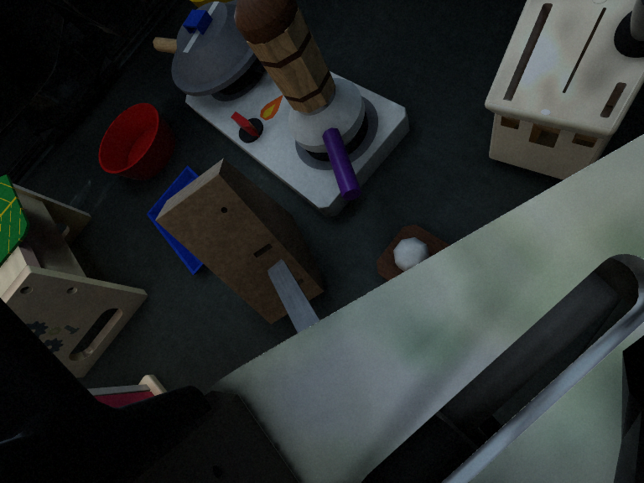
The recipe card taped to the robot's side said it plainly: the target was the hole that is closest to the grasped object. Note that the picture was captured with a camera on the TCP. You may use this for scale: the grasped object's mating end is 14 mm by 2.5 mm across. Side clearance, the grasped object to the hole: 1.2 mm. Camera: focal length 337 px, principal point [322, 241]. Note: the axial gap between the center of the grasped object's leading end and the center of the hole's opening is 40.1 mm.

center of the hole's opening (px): [262, 250]
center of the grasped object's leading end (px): [274, 264]
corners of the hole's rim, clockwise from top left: [252, 254], [269, 243], [272, 247], [256, 258]
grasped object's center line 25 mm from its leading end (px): [286, 285]
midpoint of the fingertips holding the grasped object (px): [352, 403]
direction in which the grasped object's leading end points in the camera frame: [-0.40, -0.46, 0.79]
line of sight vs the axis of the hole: 32 degrees
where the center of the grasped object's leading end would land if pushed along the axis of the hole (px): [273, 236]
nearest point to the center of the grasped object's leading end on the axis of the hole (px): [263, 280]

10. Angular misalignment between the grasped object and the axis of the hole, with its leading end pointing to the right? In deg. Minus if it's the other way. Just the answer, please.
-14

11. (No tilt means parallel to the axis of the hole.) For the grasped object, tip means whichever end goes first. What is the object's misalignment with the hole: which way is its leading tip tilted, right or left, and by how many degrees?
Left, 14 degrees

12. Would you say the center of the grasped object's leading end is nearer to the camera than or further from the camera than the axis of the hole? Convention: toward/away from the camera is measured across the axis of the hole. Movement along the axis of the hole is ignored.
nearer

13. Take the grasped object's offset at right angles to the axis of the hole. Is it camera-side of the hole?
Yes.

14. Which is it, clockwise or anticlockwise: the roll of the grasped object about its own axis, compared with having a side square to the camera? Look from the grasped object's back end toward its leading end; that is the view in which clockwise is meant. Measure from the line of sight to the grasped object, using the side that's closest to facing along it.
anticlockwise

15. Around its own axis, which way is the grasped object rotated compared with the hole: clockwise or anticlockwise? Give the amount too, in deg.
0 degrees
